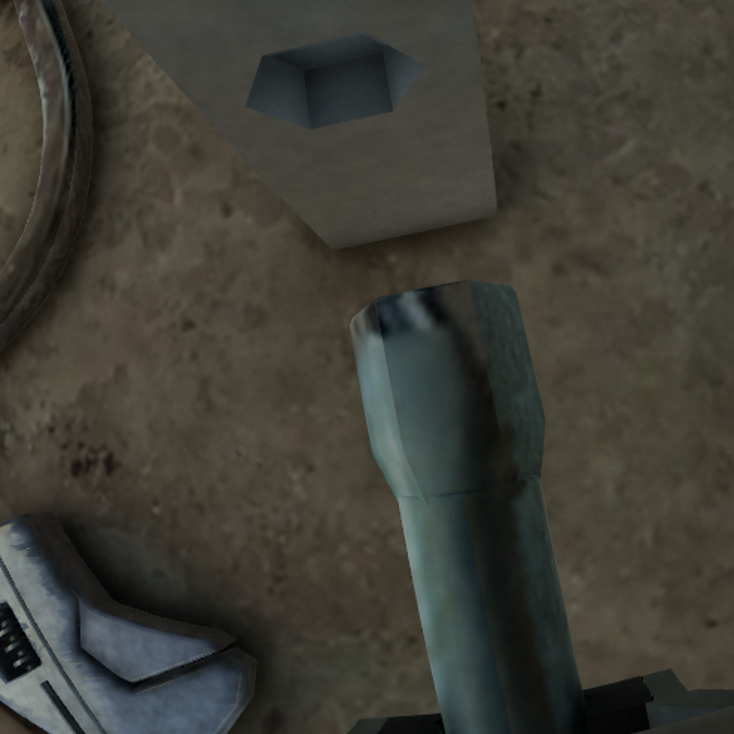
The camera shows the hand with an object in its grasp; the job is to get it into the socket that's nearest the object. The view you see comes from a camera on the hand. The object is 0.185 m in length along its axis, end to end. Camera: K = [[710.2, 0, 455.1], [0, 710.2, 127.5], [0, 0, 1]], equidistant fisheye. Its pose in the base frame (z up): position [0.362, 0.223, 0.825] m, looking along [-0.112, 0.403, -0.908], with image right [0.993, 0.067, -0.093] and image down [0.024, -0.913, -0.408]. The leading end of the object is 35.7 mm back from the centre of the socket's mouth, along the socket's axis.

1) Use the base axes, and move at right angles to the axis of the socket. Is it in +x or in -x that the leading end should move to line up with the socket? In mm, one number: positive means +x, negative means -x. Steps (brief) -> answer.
Move right ≈ -9.7 mm, along [0.96, 0.26, -0.13]
Move away from the camera ≈ -10.5 mm, along [-0.13, -0.04, -0.99]
x: -9.7 × 0.96 + -10.5 × -0.13 = -7.9 mm
=> -7.9

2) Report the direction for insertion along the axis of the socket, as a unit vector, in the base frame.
[-0.26, 0.96, 0.00]

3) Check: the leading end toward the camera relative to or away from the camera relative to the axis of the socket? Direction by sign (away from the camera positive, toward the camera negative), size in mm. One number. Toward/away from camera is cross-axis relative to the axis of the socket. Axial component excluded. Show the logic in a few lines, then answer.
Leading end at [430, 301], socket at [333, 86]
Gap along the axis ≈ 35.7 mm
Pushed straight in, it lands at [394, 106]
Its miss has a component of 29.5 px away from the camera
Scale that way ≈ 2.8 px/mm
Offset = 29.5 / 2.8 = 10.5 mm
=> 10.5

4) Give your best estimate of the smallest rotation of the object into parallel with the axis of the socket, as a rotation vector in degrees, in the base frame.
[0, 0, 1]

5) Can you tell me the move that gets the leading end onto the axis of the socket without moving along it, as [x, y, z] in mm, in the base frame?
[-8.0, -2.2, 11.7]

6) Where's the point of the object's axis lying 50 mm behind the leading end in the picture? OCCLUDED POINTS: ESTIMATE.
[489, 607]

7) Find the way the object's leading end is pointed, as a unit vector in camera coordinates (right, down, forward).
[-0.18, -0.89, 0.42]

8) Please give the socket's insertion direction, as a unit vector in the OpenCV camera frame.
[-0.20, -0.89, 0.42]

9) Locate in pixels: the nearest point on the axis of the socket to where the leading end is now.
[365, 298]

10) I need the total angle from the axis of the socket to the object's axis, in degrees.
1°

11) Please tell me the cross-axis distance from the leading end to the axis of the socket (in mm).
14.3 mm
